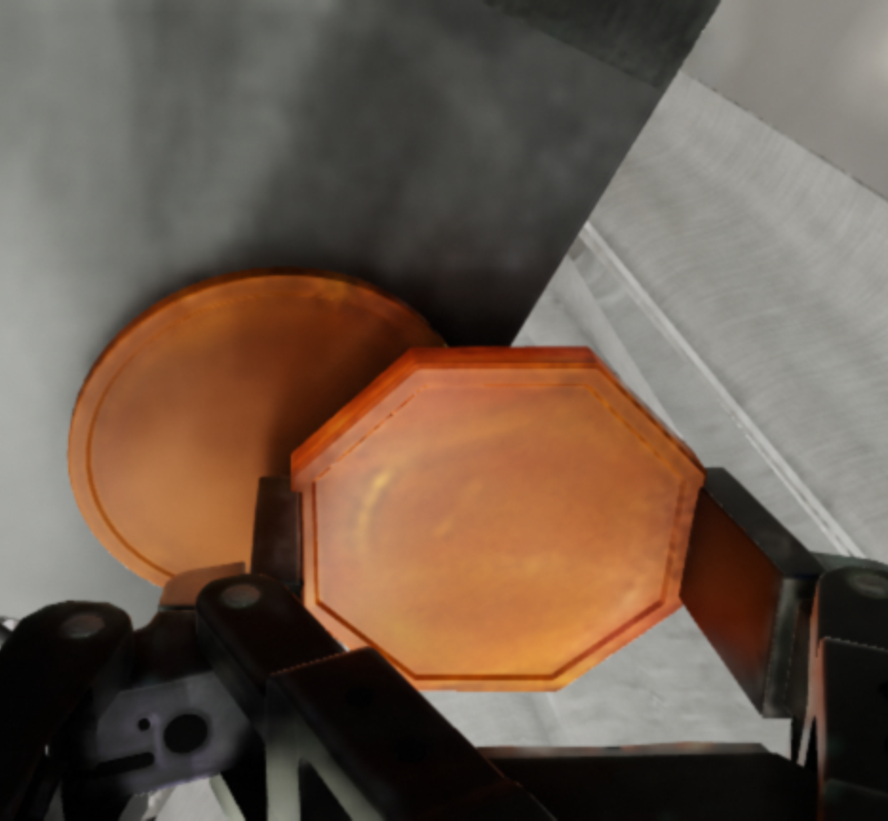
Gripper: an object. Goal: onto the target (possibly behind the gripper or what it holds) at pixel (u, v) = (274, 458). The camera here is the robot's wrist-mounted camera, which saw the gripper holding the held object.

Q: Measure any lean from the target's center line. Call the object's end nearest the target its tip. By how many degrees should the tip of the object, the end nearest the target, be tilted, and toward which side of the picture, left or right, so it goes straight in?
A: 6° to the left
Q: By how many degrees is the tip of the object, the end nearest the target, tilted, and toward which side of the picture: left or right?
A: 6° to the right
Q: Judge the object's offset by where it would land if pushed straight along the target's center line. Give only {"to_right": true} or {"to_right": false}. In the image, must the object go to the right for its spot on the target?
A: {"to_right": false}
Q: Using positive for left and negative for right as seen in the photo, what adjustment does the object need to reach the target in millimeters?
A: +30.1 mm
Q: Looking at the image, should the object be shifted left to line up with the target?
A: Yes
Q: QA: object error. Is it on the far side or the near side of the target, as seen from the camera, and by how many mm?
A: Far side, 17.9 mm
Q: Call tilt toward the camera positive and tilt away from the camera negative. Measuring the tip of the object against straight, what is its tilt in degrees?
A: -7°
